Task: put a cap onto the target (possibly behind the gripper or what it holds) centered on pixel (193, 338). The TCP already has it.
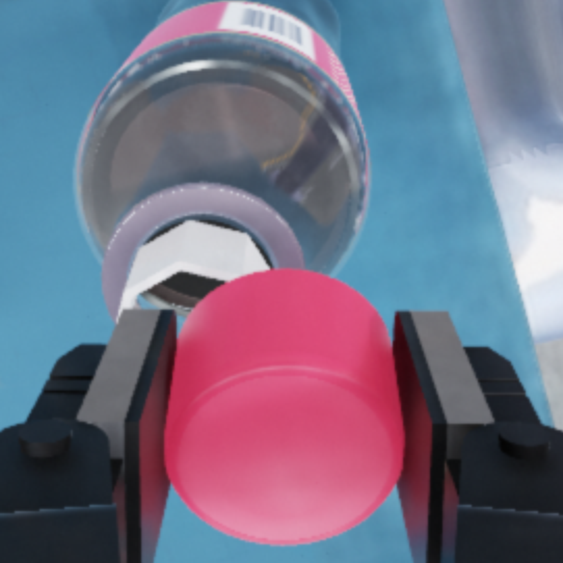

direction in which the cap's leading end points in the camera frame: [-0.03, -0.45, 0.89]
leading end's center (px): [284, 361]

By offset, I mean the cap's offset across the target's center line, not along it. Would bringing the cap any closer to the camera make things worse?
Yes

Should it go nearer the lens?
No
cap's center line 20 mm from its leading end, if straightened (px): [282, 435]
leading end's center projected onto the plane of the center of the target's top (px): [285, 323]

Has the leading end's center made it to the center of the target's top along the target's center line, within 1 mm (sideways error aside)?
no
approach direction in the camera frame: [-0.01, -0.29, 0.96]

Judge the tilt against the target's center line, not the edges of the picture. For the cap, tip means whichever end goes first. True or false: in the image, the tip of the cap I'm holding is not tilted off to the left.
False

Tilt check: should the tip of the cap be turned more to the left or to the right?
right

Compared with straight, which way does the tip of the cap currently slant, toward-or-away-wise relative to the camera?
Toward the camera

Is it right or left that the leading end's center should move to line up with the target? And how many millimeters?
left, 13 mm

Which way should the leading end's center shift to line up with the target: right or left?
left
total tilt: 10°
